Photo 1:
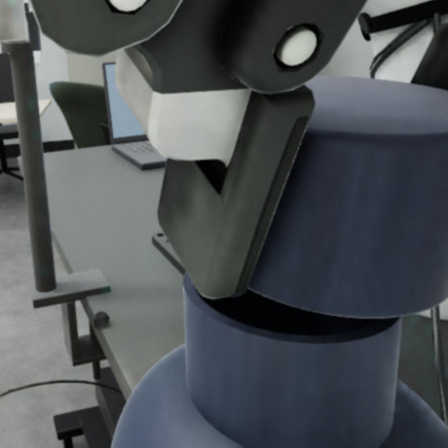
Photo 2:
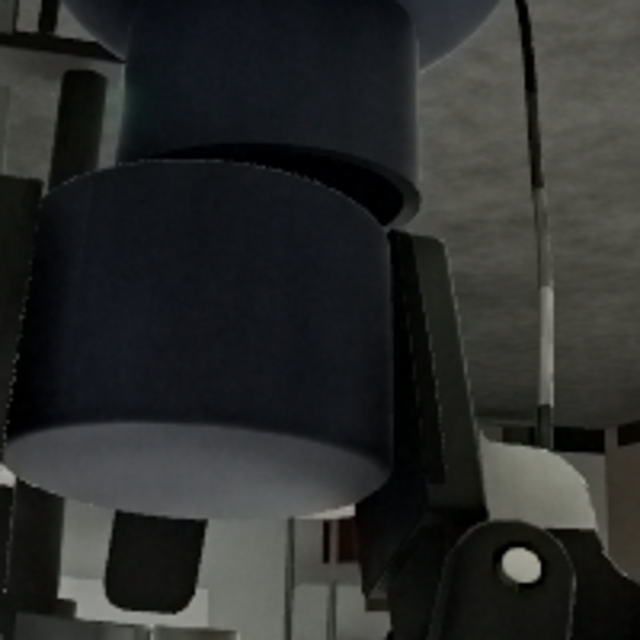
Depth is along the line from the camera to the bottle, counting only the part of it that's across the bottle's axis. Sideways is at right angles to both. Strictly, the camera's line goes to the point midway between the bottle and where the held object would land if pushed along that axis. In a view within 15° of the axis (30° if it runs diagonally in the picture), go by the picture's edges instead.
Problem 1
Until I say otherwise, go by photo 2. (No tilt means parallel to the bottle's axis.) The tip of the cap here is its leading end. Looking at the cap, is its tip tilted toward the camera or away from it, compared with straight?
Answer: away
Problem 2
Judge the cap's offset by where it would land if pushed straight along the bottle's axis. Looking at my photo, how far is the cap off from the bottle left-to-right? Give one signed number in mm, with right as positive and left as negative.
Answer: -6.7 mm
